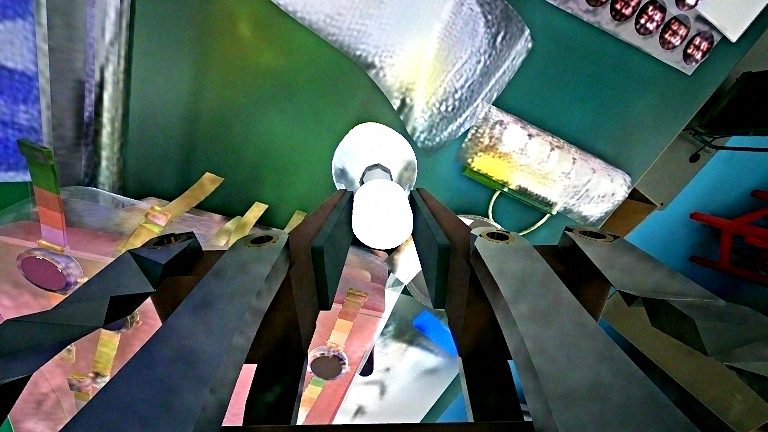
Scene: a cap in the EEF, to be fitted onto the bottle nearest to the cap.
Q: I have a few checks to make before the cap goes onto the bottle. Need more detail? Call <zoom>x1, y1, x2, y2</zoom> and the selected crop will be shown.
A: <zoom>320, 150, 420, 250</zoom>
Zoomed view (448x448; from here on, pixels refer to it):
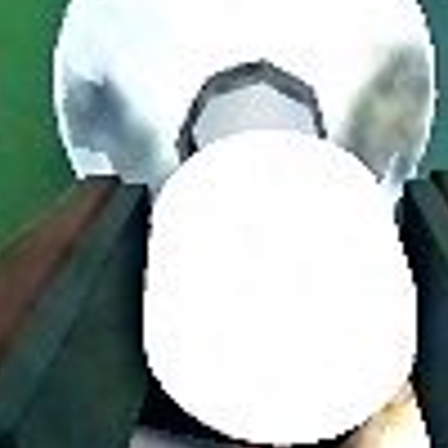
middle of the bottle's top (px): [254, 153]
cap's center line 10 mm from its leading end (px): [273, 292]
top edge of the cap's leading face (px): [272, 130]
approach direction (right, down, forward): [-0.02, -0.35, 0.94]
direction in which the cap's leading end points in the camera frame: [-0.02, -0.54, 0.84]
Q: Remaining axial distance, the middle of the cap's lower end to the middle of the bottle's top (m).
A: Can't tell exactly when looking along the axis: about 0.0270 to 0.0430 m. A side view would help.
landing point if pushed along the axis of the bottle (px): [269, 171]
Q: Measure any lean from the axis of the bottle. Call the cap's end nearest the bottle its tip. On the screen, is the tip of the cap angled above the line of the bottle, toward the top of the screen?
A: Yes
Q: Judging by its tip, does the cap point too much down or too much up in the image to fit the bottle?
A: up
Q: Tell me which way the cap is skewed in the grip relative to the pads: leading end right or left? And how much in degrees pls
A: 1 degree left
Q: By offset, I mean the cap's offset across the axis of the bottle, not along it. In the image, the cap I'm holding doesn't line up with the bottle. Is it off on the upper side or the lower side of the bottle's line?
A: lower
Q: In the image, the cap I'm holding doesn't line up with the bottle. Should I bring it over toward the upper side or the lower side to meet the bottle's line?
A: upper
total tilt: 12 degrees
